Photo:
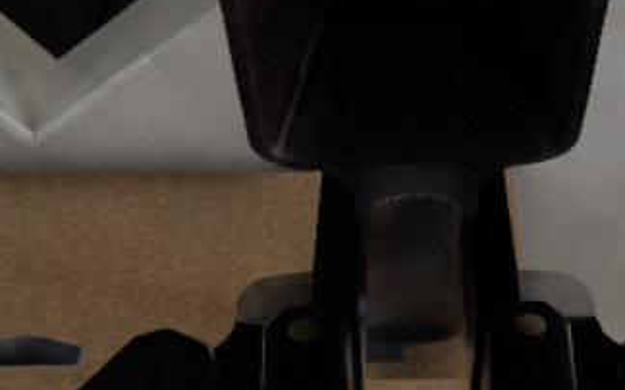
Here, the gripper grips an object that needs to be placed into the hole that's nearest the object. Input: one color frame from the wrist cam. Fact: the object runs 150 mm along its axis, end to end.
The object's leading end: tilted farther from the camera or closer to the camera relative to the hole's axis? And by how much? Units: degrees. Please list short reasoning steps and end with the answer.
Leading end at [407, 340]
50 mm back along its center line: [406, 257]
If it were straight, that would be at [405, 187]
The difference has a component of 59.5 px closer to the camera
At about 3.66 px/mm, that's 59.5 / 3.66 = 16.3 mm
Its tail end leans asin(16.3 / 50) = 19° that way, so its leading end points farther from the camera
Answer: Farther, 19°
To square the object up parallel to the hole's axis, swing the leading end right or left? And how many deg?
Left, 1°
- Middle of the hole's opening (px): [345, 348]
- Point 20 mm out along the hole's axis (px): [339, 294]
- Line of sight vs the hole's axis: 37°
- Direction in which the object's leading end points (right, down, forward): [-0.03, 0.31, 0.95]
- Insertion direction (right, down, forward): [-0.02, 0.60, 0.80]
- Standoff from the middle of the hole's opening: 2.2 mm
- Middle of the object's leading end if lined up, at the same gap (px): [344, 342]
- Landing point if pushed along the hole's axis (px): [407, 345]
